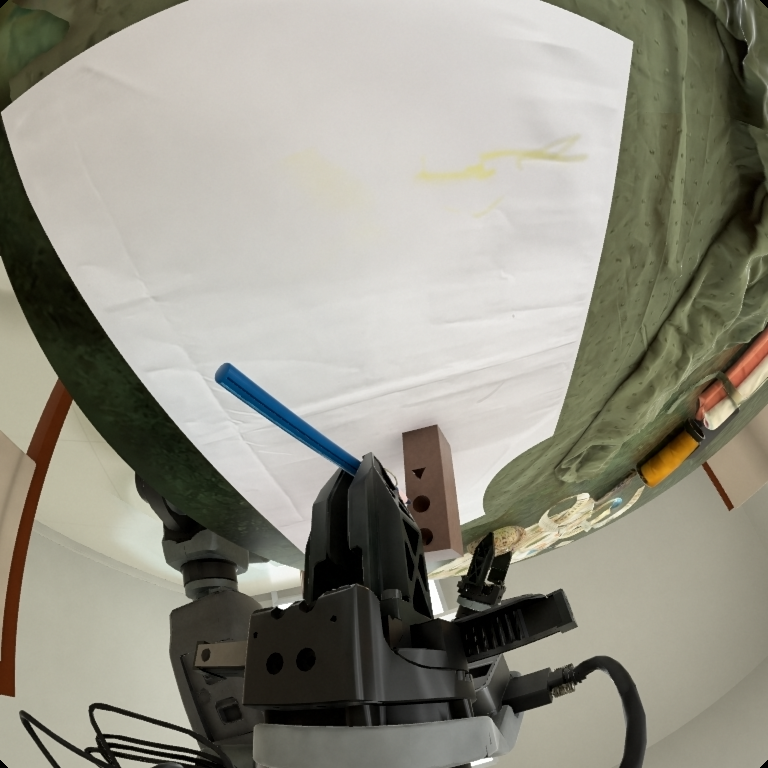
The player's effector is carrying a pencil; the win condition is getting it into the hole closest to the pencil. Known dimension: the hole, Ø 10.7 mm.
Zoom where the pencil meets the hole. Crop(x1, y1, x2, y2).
crop(380, 460, 480, 560)
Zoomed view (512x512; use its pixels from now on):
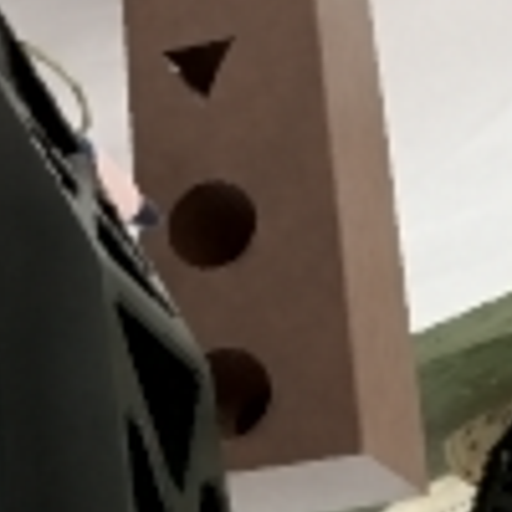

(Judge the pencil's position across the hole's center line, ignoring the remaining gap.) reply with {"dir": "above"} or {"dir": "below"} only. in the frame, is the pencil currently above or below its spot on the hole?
{"dir": "below"}

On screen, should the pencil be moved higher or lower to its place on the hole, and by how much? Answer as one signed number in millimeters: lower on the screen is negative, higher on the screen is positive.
+4 mm

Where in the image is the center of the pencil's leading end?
(153, 222)

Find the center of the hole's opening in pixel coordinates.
(211, 224)

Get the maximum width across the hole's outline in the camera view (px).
94 px

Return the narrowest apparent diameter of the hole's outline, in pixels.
84 px

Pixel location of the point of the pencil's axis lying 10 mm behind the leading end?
(114, 197)

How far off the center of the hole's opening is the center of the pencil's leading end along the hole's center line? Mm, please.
14 mm

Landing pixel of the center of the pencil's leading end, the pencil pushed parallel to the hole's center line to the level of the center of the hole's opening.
(196, 257)

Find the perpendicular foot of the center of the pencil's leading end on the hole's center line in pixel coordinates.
(170, 187)
